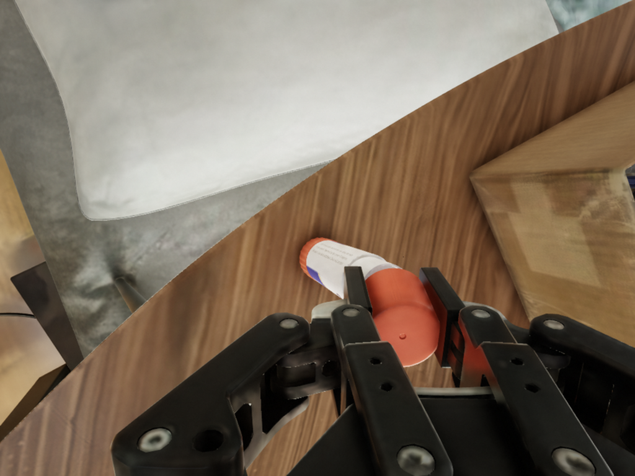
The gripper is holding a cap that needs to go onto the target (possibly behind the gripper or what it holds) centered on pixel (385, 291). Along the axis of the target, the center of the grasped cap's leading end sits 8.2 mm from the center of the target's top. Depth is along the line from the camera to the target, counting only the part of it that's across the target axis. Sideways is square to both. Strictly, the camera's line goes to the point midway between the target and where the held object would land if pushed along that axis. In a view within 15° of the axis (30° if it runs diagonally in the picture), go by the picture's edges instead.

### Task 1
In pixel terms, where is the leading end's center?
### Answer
(391, 298)
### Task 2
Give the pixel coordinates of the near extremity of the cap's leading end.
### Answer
(363, 282)
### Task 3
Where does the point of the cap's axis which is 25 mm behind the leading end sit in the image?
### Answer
(402, 335)
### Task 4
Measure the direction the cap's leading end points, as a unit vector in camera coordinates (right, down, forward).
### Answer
[0.02, -0.37, 0.93]
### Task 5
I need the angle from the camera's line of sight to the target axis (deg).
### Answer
29°
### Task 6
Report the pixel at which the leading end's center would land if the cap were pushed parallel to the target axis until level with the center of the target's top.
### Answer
(382, 293)
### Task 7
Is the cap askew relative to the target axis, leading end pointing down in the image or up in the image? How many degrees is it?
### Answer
Up, 22°
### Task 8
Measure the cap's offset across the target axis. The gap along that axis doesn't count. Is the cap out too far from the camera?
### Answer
No
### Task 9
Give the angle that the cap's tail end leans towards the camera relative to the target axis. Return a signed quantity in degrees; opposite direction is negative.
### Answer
8
